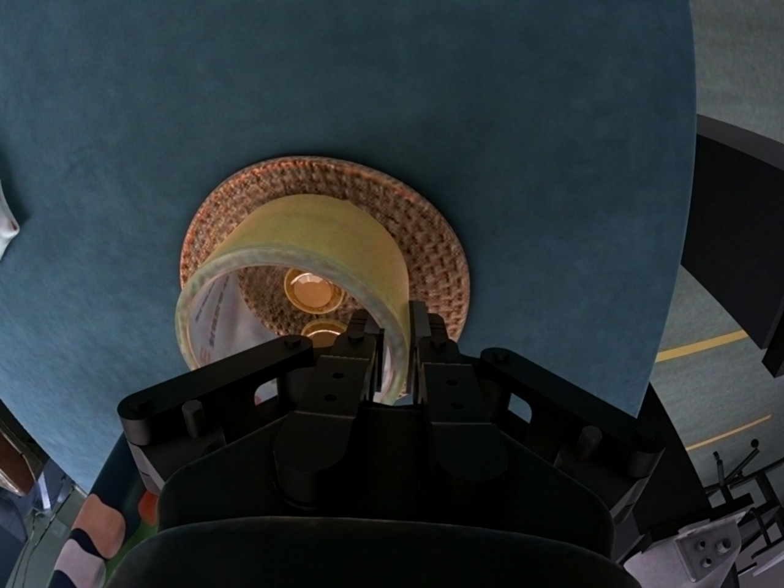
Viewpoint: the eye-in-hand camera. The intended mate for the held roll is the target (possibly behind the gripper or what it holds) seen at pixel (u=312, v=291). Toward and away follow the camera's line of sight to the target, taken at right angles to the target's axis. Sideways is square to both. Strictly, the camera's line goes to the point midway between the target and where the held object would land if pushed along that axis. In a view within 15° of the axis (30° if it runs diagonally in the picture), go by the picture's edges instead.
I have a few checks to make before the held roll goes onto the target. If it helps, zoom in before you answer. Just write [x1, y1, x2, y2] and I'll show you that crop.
[190, 130, 480, 420]
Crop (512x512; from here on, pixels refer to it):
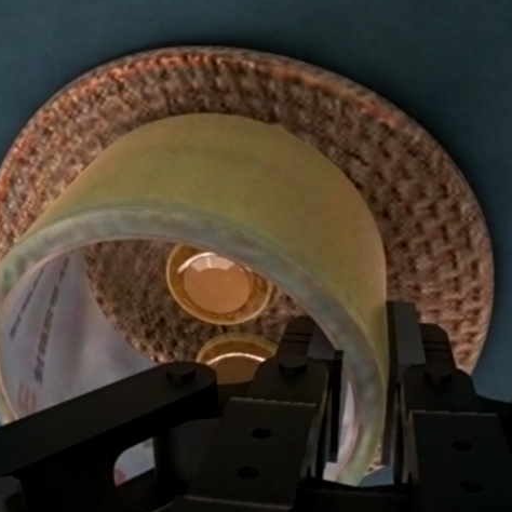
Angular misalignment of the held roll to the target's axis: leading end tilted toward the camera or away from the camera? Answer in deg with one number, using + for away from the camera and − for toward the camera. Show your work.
If it were straight, the held roll would be seen about 34° from end-on
It's seen about 34° from end-on
Its back end leans 34 - 34 = 0°
Final answer: 0
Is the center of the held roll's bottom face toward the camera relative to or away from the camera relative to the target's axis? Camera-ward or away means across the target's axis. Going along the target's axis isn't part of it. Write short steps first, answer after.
Leading end at [218, 274], target at [216, 285]
Gap along the axis ≈ 1.7 mm
Pushed straight on, it lands at [219, 270]
Its miss has a component of 15.0 px toward the camera
Scale that way ≈ 3.04 px/mm
Offset = 15.0 / 3.04 = 4.9 mm
Final answer: toward
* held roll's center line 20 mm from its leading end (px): [201, 316]
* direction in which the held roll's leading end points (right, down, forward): [0.04, -0.53, 0.85]
